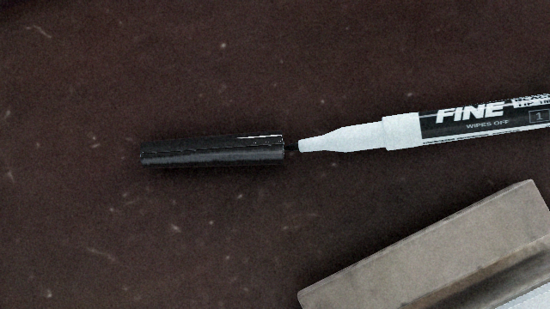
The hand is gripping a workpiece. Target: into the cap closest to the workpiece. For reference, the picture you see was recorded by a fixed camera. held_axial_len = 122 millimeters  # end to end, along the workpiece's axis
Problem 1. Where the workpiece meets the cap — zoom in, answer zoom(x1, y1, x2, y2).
zoom(260, 110, 360, 210)
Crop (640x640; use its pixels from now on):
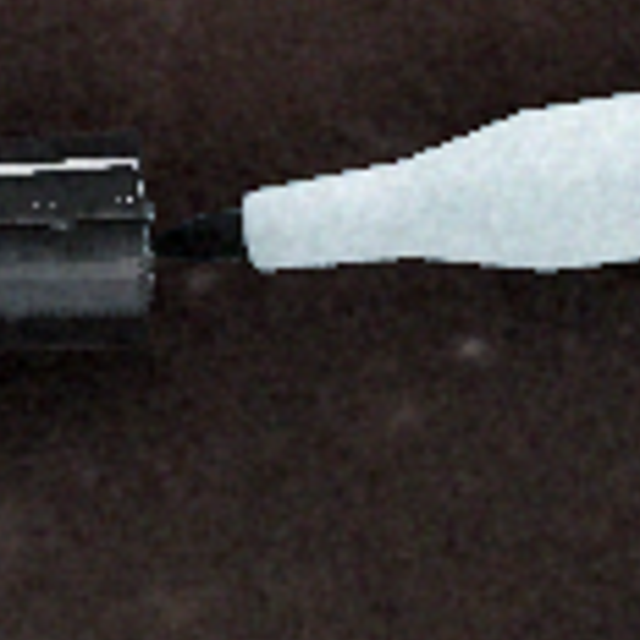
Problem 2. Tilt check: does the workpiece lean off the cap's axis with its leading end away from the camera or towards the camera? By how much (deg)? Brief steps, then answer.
If it were straight, the workpiece would be seen about 90° from end-on
It's seen about 80° from end-on
Its back end leans 90 - 80 = 10° towards the camera, so its leading end points away from the camera
Answer: Away, 10 deg
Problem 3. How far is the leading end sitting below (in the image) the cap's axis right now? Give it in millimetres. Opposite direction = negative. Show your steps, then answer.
Leading end at (150, 246), cap at (147, 236)
Gap along the axis ≈ 0.1 mm
Pushed straight in, it lands at (148, 246)
Its miss has a component of 10.0 px down in the image
Scale that way ≈ 19.37 px/mm
Offset = 10.0 / 19.37 = 0.5 mm
Answer: 0.5
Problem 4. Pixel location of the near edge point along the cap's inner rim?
(147, 236)
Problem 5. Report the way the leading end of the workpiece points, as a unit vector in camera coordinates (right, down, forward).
[-0.97, 0.14, 0.18]
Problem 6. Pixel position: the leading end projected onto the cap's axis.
(149, 236)
